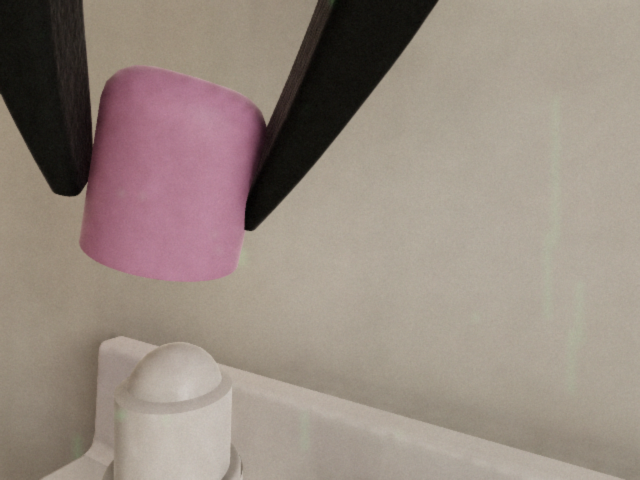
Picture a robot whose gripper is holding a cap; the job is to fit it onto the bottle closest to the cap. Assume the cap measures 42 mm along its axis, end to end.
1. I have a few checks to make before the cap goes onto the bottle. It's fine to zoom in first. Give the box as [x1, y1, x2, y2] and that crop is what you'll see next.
[0, 50, 370, 420]
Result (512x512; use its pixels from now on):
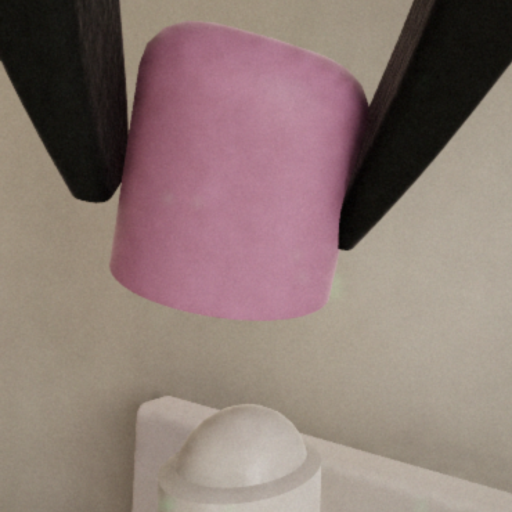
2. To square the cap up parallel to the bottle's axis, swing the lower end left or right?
right
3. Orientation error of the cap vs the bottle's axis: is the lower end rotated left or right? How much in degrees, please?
9 deg left
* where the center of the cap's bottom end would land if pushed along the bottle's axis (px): (225, 422)
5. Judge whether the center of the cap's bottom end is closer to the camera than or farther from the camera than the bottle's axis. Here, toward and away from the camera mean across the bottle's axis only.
closer
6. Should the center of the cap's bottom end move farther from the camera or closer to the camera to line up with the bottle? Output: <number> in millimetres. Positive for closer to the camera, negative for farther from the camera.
-6.2
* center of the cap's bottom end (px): (227, 278)
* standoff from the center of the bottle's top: 26.7 mm
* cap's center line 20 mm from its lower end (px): (247, 169)
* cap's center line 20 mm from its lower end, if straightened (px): (228, 165)
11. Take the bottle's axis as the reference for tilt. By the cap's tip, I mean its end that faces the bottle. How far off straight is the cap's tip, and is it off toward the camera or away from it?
12°, away from the camera
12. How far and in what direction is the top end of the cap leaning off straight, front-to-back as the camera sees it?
12° toward the camera
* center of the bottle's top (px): (243, 408)
